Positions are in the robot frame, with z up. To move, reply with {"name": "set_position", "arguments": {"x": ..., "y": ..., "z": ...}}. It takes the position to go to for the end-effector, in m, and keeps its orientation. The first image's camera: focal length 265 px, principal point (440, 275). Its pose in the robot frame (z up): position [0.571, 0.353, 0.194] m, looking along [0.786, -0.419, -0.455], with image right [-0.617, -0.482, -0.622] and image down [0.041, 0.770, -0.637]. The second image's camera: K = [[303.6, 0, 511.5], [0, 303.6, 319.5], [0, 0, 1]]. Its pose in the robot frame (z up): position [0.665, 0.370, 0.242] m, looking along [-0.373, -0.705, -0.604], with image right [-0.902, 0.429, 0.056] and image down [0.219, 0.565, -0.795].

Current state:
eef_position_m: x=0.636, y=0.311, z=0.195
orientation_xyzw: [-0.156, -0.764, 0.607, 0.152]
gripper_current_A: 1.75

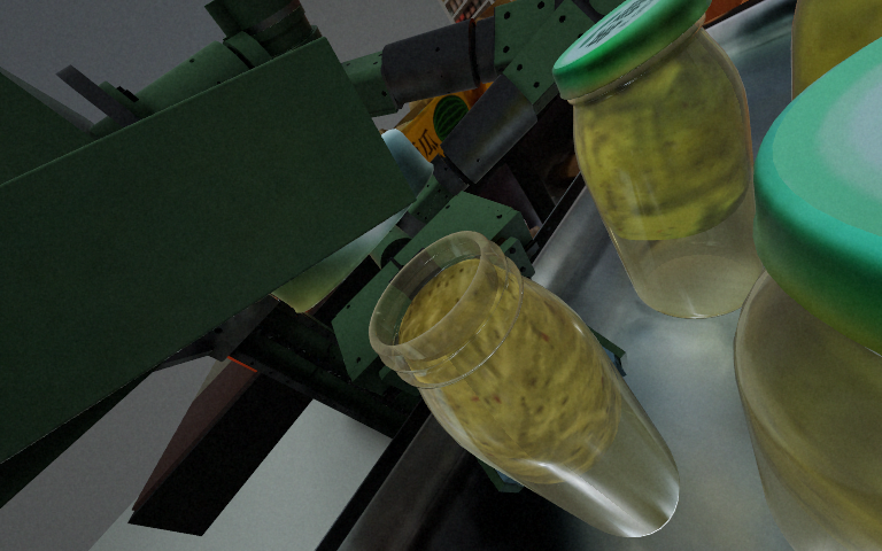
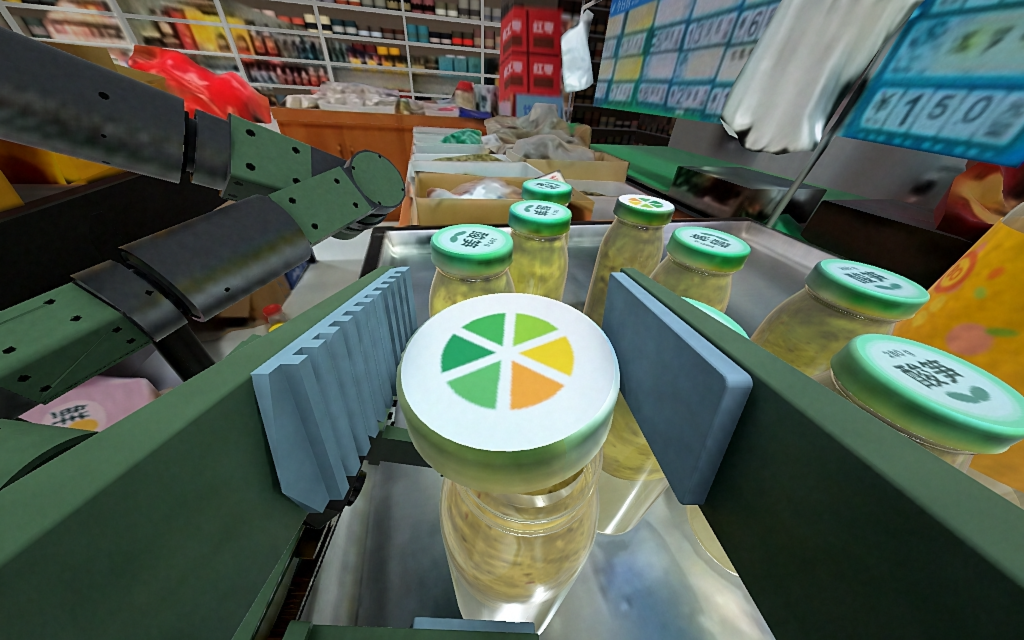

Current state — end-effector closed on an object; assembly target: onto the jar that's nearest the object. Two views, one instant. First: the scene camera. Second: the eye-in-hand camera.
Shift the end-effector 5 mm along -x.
{"name": "set_position", "arguments": {"x": 0.631, "y": 0.311, "z": 0.195}}
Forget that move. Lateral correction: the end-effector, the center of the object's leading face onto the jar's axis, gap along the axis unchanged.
{"name": "set_position", "arguments": {"x": 0.629, "y": 0.313, "z": 0.195}}
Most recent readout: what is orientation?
[-0.156, -0.764, 0.607, 0.152]
